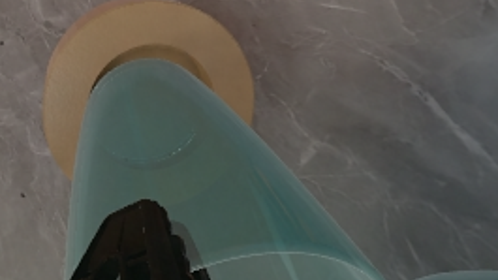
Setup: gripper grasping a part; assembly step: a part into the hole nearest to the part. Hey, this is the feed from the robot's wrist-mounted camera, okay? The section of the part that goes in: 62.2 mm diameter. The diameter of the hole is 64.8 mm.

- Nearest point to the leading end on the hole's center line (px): [156, 114]
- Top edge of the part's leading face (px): [147, 57]
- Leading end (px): [144, 111]
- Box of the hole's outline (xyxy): [87, 44, 215, 169]
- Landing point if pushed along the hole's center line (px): [141, 105]
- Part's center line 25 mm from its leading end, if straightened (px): [156, 131]
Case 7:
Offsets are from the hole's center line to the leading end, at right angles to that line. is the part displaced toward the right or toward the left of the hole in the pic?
toward the left
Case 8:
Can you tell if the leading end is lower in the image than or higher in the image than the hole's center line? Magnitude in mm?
1.7 mm higher
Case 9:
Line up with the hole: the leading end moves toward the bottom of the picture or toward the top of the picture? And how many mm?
1.7 mm down
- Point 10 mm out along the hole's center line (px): [157, 115]
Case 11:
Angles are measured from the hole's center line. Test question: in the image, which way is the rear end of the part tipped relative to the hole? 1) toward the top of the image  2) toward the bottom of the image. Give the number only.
2
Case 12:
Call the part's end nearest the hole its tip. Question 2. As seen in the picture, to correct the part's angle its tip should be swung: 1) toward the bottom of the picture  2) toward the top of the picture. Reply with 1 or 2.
1
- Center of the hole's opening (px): [152, 108]
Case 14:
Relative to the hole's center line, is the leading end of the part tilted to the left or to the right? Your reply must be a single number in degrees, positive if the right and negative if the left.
0.5
